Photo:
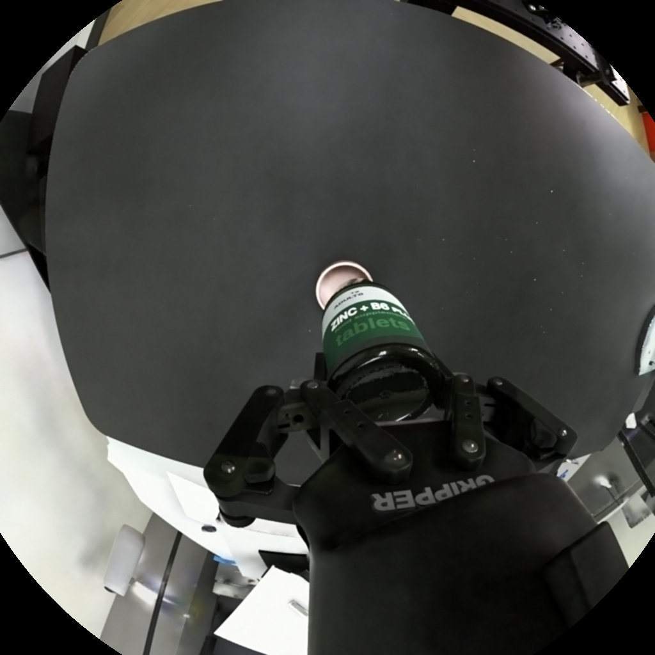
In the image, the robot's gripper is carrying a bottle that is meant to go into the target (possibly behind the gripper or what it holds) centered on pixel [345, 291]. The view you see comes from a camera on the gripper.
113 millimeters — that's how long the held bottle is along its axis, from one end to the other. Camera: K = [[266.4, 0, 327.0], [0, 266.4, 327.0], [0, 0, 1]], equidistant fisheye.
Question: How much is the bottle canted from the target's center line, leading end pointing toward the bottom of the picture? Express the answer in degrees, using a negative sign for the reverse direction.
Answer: -9

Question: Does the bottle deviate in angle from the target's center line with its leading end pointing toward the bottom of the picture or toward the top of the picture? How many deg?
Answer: 9° up

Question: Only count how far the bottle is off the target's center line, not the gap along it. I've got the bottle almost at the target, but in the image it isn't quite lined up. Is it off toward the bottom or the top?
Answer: bottom

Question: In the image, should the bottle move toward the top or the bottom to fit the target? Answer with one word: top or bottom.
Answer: top

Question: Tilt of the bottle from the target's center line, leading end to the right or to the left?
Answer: left

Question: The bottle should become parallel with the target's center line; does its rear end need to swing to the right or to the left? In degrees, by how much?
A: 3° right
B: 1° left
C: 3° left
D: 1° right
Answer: C

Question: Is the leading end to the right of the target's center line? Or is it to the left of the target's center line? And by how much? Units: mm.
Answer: 10.3 mm right

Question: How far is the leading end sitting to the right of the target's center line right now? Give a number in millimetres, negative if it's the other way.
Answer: 10.3
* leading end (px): (357, 303)
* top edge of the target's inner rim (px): (345, 264)
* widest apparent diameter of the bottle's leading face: 55 px
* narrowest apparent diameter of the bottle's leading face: 49 px
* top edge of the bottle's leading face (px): (359, 277)
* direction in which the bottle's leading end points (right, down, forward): [-0.04, -0.51, 0.86]
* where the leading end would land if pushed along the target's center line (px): (356, 299)
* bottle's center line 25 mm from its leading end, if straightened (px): (360, 312)
